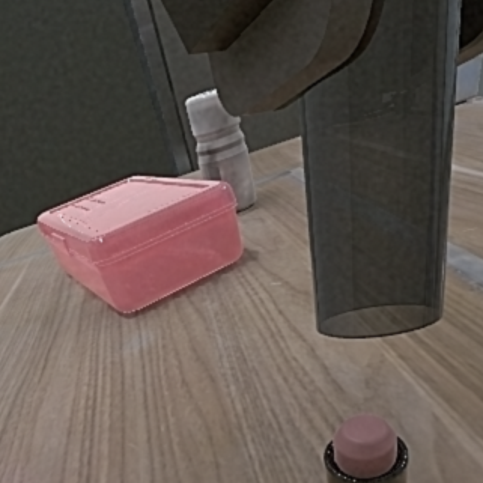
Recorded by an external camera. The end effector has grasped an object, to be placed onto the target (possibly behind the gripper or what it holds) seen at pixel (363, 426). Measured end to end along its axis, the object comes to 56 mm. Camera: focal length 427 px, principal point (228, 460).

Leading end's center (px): (376, 320)
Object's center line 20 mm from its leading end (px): (374, 168)
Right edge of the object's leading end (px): (442, 312)
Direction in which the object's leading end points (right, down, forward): [0.19, 0.85, 0.49]
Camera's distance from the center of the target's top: 8.3 cm
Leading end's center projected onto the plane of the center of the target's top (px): (378, 417)
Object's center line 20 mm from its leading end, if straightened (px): (374, 173)

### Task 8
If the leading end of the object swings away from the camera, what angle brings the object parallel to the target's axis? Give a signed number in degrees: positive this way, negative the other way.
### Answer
13.8

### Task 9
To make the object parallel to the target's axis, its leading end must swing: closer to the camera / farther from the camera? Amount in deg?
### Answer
13.8° farther

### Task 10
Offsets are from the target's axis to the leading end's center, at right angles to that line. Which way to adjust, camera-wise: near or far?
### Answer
Near.

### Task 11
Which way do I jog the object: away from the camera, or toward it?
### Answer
toward

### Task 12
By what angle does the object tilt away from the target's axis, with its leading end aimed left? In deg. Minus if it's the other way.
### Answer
0.1
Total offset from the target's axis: 4 mm
